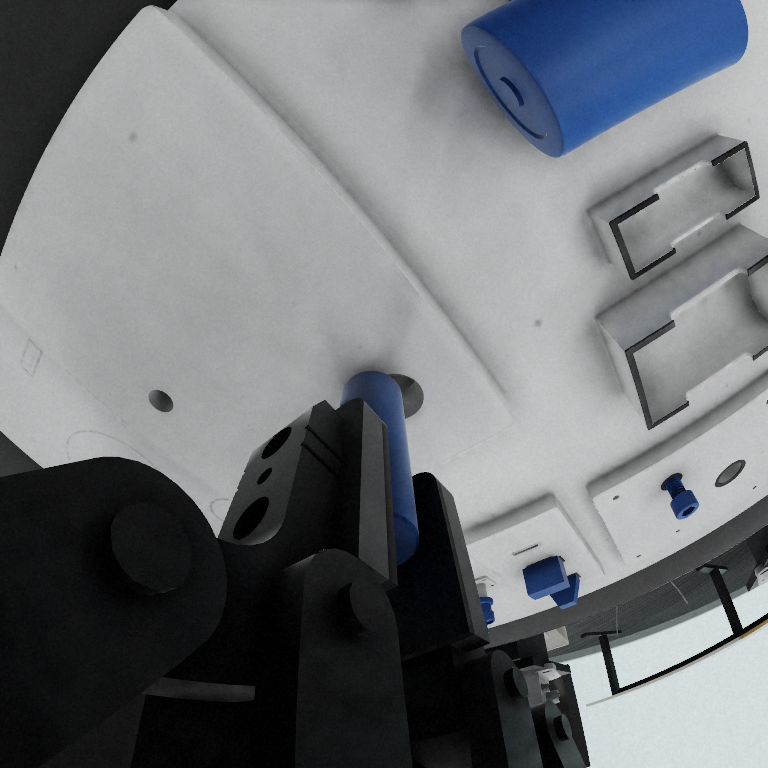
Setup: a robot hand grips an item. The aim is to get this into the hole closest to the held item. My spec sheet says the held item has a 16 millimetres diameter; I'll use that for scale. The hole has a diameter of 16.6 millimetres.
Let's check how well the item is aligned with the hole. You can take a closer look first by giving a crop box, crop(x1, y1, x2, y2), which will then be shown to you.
crop(290, 290, 460, 460)
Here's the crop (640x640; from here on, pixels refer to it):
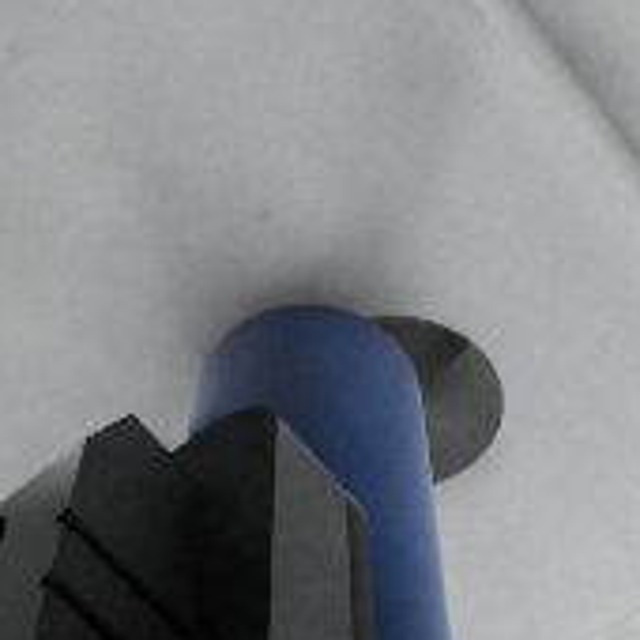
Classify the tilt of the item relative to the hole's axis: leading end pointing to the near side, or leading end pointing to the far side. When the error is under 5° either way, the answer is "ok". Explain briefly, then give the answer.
If it were straight, the item would be seen about 39° from end-on
It's seen about 29° from end-on
Its rear end leans 39 - 29 = 10° to the near side, so its leading end points to the far side
So: Far side
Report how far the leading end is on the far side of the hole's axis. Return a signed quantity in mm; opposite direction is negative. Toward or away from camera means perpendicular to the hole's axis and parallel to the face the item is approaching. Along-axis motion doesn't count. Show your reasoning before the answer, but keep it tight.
Leading end at [307, 404], hole at [389, 409]
Gap along the axis ≈ 4.4 mm
Pushed straight in, it lands at [308, 365]
Its miss has a component of 43.5 px to the near side
Scale that way ≈ 10.66 px/mm
Offset = 43.5 / 10.66 = 4.1 mm
So: -4.1
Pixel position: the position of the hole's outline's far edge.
[387, 493]
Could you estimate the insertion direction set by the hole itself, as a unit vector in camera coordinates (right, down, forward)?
[0.00, -0.61, 0.80]
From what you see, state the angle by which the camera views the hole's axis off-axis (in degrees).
39
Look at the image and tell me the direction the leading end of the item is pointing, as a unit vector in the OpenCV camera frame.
[-0.02, -0.45, 0.89]
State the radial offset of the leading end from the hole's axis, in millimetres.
7.2
